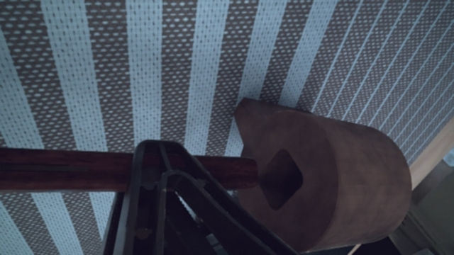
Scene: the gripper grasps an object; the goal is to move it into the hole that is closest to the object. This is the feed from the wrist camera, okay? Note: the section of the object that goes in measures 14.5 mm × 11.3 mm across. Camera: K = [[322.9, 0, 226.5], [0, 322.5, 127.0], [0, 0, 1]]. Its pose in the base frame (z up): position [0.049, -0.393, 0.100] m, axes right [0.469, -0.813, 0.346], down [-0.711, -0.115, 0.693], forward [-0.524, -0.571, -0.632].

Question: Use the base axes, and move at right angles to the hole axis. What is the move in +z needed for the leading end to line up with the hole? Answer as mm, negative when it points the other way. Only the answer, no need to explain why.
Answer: +5.6
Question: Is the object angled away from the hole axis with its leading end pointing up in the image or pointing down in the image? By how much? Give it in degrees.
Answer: Up, 1°
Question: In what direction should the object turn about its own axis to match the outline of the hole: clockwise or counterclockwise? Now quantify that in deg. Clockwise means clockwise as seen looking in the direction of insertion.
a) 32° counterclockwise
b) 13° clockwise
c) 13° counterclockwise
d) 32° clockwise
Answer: a
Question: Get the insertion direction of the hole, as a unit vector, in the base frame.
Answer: [0.00, -1.00, 0.00]
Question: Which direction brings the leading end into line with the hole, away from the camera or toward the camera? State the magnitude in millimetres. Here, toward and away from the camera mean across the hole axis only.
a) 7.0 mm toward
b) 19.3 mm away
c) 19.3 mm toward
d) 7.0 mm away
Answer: a
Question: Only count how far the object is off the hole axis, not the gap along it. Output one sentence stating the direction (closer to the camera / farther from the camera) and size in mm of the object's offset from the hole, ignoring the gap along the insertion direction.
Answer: The object is 7.0 mm farther from the camera.
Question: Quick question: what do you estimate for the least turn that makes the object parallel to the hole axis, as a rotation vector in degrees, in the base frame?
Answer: [-1, 0, 0]
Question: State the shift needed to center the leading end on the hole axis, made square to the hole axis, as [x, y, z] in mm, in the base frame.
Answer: [4.4, 0.0, 5.6]
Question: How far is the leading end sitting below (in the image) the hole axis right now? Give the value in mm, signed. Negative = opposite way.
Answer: -1.5
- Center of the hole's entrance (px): (279, 179)
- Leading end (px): (247, 174)
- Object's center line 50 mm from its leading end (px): (109, 171)
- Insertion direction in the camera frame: [0.81, 0.11, 0.57]
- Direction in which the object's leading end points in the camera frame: [0.81, 0.10, 0.58]
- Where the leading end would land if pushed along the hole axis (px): (266, 175)
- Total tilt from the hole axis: 1°
